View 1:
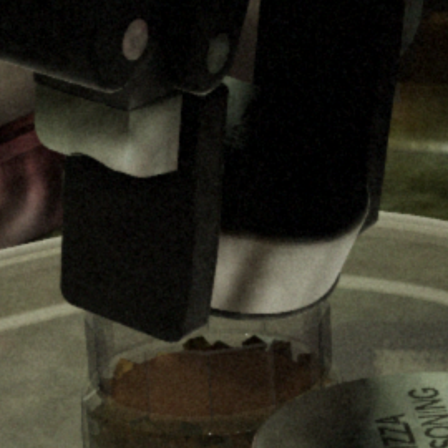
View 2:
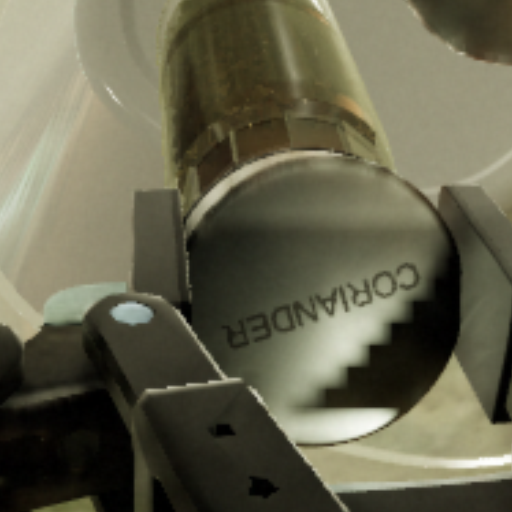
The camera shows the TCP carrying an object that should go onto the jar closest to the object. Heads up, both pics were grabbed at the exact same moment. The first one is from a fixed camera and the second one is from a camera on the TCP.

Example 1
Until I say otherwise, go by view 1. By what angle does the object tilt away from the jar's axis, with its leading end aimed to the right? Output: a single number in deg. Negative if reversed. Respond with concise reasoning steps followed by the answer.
Leading end at (200, 226)
10 mm back along its center line: (223, 173)
If it were straight, that would be at (196, 162)
The difference has a component of 26.1 px to the right
At about 6.73 px/mm, that's 26.1 / 6.73 = 3.9 mm
Its back end leans asin(3.9 / 10) = 23° that way, so its leading end points to the left
=> -23
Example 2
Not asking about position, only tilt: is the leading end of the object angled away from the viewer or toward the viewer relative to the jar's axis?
Away
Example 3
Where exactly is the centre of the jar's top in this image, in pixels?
(206, 308)
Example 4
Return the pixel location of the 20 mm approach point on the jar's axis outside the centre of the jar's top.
(198, 184)
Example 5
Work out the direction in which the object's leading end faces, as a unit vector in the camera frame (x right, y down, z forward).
[-0.29, 0.74, 0.61]
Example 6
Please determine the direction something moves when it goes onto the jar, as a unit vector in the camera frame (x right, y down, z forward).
[0.09, 0.93, 0.36]
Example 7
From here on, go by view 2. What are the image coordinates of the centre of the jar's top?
(293, 239)
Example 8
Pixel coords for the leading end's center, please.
(304, 289)
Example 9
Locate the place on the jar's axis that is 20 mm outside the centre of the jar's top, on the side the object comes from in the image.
(311, 315)
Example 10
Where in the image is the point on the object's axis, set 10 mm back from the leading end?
(316, 300)
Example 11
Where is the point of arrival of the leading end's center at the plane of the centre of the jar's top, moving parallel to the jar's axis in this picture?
(293, 240)
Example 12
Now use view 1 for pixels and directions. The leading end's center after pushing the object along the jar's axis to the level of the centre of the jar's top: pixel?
(206, 308)
